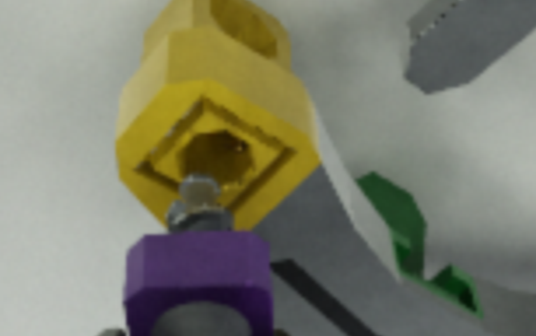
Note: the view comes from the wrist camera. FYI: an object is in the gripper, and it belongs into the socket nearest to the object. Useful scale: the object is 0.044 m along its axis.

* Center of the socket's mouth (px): (216, 161)
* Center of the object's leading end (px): (200, 180)
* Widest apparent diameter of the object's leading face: 36 px
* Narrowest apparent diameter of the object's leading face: 27 px
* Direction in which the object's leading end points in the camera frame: [-0.06, -0.65, 0.76]
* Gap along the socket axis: 1 mm
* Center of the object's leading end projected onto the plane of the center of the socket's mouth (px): (200, 175)
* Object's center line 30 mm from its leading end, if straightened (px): (196, 313)
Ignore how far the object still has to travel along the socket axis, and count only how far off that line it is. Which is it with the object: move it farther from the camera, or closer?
Move it closer to the camera, 3 mm.
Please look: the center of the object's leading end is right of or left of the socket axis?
Left
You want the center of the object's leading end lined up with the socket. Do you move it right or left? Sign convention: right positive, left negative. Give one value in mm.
3
